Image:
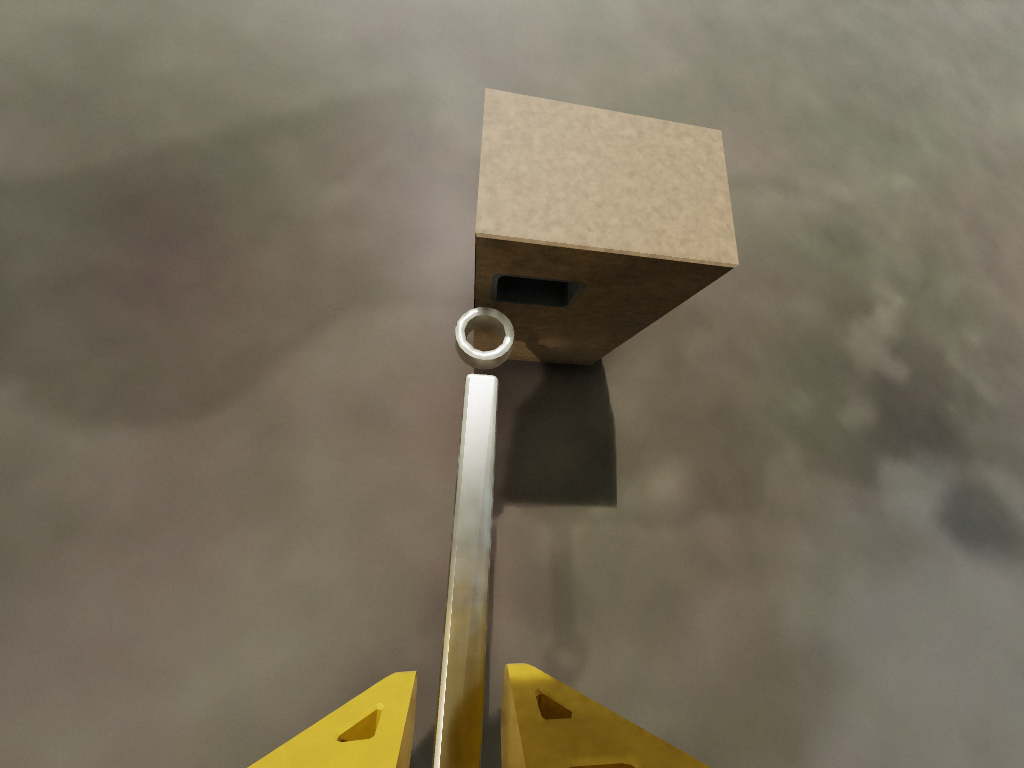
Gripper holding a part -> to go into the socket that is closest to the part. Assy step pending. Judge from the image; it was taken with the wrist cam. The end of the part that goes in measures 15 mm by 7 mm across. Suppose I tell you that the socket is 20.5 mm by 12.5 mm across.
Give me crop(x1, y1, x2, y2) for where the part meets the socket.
crop(320, 120, 680, 480)
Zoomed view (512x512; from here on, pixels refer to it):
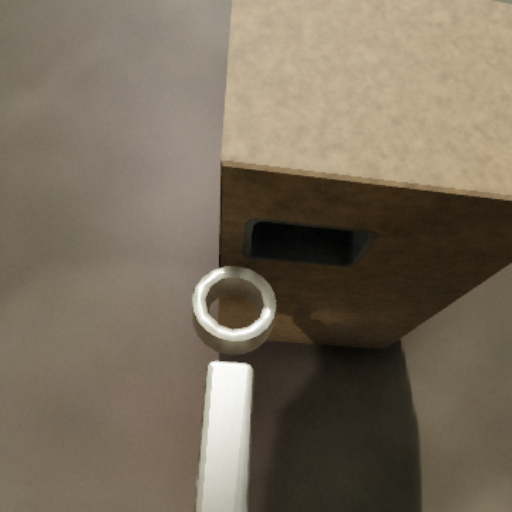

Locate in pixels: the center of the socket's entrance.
(306, 245)

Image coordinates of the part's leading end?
(236, 274)

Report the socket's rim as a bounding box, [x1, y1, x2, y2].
[248, 220, 372, 265]

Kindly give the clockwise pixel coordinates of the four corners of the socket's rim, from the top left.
(254, 220), (372, 233), (350, 265), (248, 256)

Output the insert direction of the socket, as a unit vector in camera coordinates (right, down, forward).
[0.04, -0.98, 0.21]

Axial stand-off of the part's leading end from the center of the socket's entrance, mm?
6 mm

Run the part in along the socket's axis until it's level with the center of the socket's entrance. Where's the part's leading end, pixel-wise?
(237, 246)

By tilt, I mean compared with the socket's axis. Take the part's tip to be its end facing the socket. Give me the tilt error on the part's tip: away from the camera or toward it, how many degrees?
Away from the camera, 6.5°

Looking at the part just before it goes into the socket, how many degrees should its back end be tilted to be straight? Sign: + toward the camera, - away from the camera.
-6.5°

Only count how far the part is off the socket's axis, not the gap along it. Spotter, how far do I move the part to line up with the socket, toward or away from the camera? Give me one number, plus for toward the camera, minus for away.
+2 mm

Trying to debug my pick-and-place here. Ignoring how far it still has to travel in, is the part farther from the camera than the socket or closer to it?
Farther

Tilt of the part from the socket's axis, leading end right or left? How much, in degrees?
left, 0.1°
